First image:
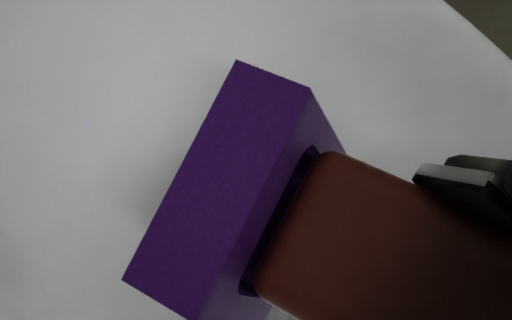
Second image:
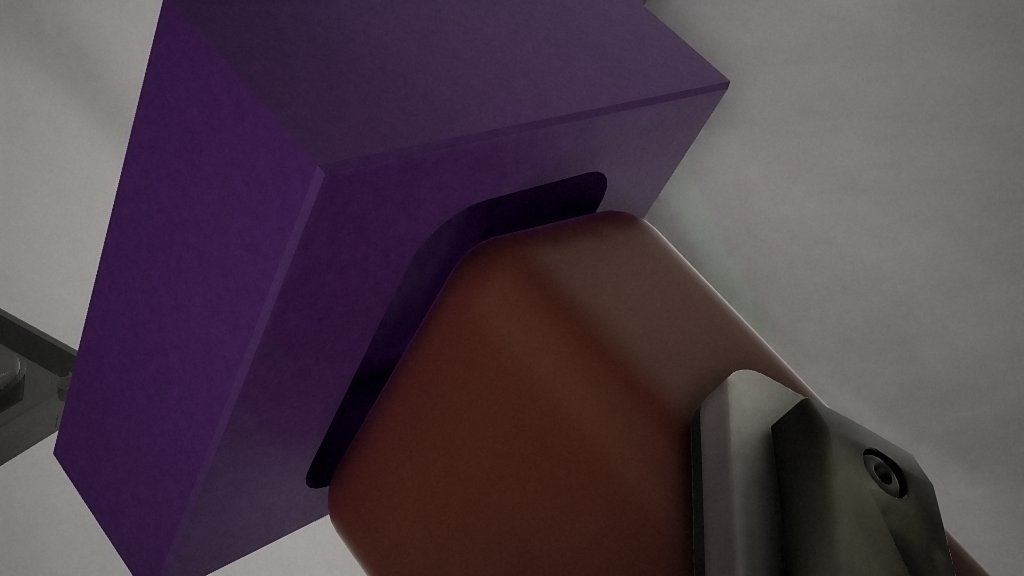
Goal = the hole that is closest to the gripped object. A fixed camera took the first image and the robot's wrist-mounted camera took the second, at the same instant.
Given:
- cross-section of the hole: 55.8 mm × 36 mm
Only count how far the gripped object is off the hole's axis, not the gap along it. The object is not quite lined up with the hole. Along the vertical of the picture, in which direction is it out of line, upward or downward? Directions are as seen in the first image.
Upward
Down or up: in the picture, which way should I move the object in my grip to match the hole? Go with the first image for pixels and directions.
down
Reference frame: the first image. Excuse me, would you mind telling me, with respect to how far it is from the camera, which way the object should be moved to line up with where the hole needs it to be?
Farther from the camera
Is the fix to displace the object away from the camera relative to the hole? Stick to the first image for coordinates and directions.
Yes
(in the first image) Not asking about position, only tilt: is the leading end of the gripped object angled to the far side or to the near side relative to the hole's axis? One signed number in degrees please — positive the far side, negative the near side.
+1
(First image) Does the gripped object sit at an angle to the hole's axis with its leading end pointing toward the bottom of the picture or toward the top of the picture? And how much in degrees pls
1 degree up
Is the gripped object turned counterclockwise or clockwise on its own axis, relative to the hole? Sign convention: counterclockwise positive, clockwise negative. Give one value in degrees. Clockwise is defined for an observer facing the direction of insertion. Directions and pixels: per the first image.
-3
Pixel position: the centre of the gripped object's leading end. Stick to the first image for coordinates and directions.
[291, 221]
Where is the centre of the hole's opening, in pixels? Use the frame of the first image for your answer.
[285, 224]
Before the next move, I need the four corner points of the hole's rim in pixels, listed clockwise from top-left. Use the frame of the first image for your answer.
[309, 138], [328, 166], [263, 298], [232, 293]
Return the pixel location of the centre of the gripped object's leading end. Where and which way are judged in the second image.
[459, 345]
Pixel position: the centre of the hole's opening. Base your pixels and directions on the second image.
[454, 337]
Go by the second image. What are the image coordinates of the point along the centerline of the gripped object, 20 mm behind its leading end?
[553, 458]
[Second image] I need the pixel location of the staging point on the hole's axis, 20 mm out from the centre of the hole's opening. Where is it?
[548, 445]
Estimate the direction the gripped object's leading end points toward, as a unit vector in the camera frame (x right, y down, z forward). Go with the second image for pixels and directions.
[-0.61, -0.70, 0.36]
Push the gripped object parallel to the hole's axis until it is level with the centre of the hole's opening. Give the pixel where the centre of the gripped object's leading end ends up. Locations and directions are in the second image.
[449, 333]
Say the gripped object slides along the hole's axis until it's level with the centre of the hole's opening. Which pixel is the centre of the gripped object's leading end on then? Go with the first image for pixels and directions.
[285, 219]
